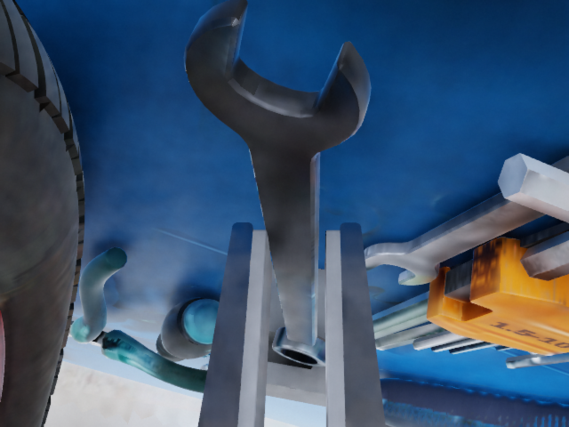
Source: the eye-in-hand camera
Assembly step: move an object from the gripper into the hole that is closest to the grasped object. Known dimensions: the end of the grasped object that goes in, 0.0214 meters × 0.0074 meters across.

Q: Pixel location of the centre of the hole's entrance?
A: [282, 348]
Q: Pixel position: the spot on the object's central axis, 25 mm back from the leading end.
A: [301, 337]
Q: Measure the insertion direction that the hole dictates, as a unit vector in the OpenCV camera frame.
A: [0.08, 0.45, 0.89]
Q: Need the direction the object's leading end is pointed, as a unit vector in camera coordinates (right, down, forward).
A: [0.06, 0.46, 0.89]
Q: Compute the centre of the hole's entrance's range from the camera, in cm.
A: 22.9 cm
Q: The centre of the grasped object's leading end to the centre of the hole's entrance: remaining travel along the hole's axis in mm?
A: Can't tell exactly when looking along the axis: about 0 to 8 mm. A side view would settle it.
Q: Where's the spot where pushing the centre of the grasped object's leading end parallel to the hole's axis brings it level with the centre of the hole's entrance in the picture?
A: [303, 356]
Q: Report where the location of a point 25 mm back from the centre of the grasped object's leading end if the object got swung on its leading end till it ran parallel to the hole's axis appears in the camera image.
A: [300, 337]
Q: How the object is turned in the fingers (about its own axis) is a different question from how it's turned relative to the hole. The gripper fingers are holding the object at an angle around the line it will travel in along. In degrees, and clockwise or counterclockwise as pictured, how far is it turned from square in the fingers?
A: 16 degrees, clockwise
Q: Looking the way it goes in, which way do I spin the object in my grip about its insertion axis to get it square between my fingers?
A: Counterclockwise
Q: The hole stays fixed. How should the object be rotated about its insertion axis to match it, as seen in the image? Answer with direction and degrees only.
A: counterclockwise 6 degrees
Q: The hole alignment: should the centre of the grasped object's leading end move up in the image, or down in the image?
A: Up
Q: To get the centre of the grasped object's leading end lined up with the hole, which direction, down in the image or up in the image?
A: Up
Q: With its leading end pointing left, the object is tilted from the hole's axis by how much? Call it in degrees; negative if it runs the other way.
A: 1
